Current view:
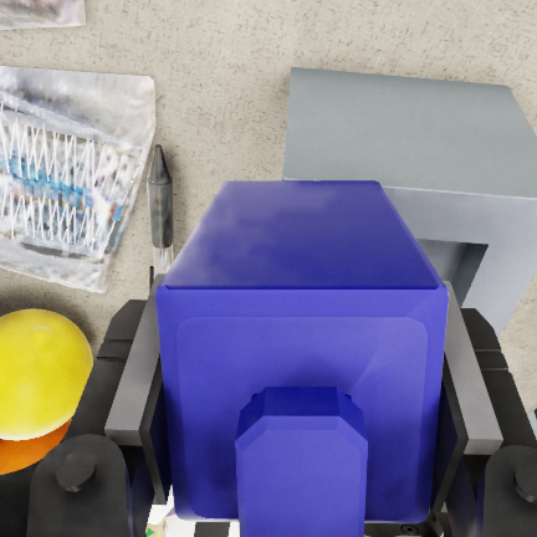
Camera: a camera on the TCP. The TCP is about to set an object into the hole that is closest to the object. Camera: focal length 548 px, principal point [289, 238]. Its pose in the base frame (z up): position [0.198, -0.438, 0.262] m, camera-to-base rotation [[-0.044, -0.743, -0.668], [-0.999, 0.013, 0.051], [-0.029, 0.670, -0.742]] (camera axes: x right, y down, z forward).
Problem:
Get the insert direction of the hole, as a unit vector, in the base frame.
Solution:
[0.00, 0.00, -1.00]
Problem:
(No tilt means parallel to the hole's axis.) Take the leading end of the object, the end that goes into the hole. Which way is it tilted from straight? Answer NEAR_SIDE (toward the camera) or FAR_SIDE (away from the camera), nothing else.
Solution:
FAR_SIDE
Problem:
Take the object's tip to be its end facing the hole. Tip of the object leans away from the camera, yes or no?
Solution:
Yes
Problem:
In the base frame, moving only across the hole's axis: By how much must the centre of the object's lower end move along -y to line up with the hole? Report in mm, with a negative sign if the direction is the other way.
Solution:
33.4
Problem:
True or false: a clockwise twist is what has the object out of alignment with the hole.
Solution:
False
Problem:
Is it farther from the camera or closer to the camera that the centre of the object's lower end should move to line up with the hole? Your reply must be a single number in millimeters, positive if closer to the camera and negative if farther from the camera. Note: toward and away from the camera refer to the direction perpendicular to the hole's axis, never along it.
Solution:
-36.0
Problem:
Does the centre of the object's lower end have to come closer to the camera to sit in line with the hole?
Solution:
no
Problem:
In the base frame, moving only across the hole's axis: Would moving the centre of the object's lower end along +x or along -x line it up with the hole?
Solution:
-x
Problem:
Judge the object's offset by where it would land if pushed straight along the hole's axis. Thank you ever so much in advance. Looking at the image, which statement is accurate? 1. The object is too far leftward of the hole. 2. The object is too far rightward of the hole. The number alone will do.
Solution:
1
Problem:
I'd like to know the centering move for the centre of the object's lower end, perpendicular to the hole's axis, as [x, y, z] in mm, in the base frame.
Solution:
[-33.1, -33.4, 0.0]
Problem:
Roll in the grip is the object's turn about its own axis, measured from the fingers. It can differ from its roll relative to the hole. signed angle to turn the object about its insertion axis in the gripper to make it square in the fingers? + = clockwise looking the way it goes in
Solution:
+2°
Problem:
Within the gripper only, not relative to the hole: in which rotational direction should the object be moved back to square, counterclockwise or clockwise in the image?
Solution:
Clockwise
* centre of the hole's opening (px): [398, 289]
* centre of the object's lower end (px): [301, 253]
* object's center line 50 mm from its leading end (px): [301, 333]
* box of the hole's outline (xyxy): [320, 231, 489, 337]
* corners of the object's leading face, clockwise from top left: [222, 180], [379, 179], [373, 321], [229, 321]
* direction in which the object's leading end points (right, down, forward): [0.02, -0.31, 0.95]
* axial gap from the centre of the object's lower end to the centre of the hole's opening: 16.1 mm
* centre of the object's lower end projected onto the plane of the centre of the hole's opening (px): [301, 218]
